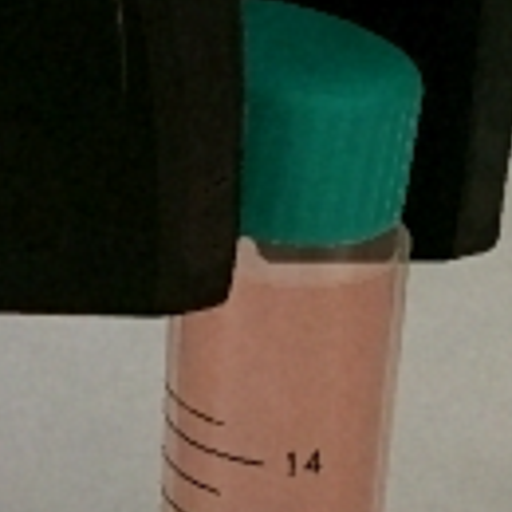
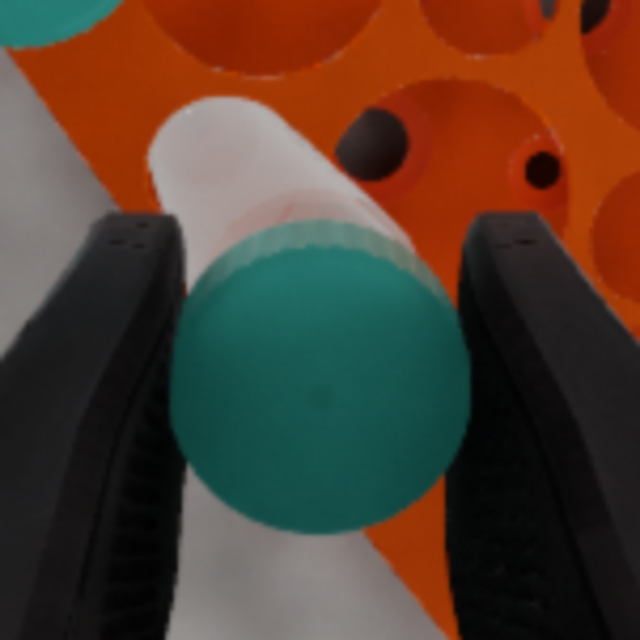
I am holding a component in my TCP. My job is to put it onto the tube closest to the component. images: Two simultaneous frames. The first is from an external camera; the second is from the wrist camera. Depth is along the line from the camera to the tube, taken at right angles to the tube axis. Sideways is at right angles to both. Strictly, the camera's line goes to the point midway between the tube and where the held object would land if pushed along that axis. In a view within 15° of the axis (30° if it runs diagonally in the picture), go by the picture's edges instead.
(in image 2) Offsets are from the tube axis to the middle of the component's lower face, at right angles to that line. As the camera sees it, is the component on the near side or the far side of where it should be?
the far side

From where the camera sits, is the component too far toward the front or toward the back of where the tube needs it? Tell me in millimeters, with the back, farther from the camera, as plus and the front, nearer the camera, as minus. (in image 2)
+3.6 mm

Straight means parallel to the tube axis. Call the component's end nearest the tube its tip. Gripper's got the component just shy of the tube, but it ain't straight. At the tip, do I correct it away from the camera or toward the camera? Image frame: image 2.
Toward

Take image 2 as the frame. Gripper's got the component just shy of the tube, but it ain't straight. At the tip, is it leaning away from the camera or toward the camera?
Away

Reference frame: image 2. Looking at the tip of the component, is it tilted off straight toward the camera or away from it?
Away

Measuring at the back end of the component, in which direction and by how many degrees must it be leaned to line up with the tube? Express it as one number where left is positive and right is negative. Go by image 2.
-5°

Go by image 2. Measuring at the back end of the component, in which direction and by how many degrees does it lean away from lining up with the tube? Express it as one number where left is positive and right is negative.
+5°
